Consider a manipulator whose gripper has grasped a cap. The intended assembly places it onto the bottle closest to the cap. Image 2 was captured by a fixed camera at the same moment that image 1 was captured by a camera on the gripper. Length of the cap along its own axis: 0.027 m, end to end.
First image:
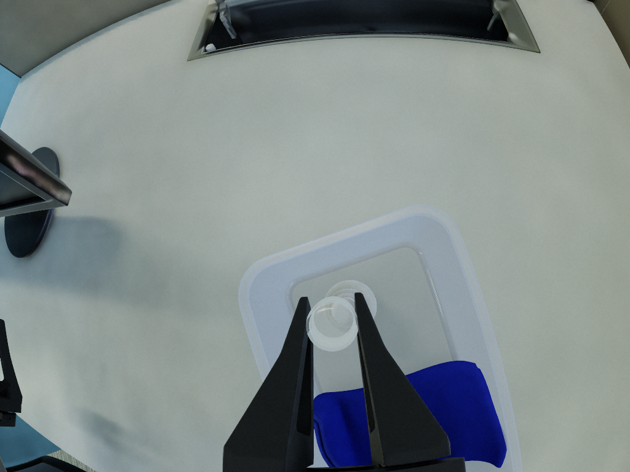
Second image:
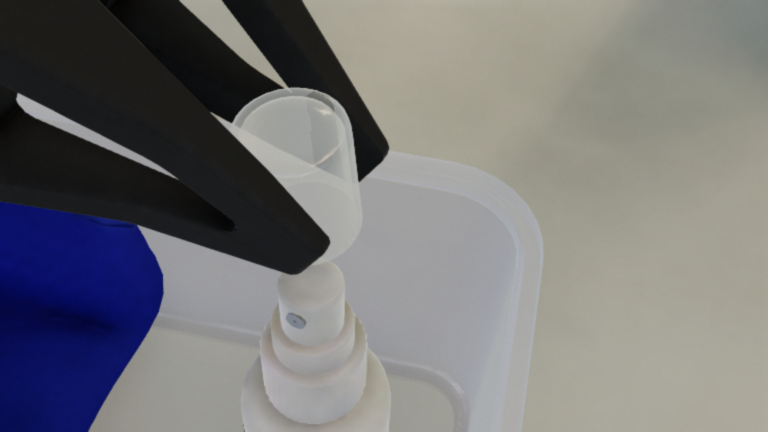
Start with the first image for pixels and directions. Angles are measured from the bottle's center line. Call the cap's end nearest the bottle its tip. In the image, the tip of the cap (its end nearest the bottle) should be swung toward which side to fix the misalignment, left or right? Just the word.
right
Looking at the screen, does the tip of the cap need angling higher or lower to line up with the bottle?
Lower
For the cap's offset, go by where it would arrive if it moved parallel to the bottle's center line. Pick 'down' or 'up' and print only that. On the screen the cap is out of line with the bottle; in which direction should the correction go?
up
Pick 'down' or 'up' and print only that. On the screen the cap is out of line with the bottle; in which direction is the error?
down
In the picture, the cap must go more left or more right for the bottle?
More right
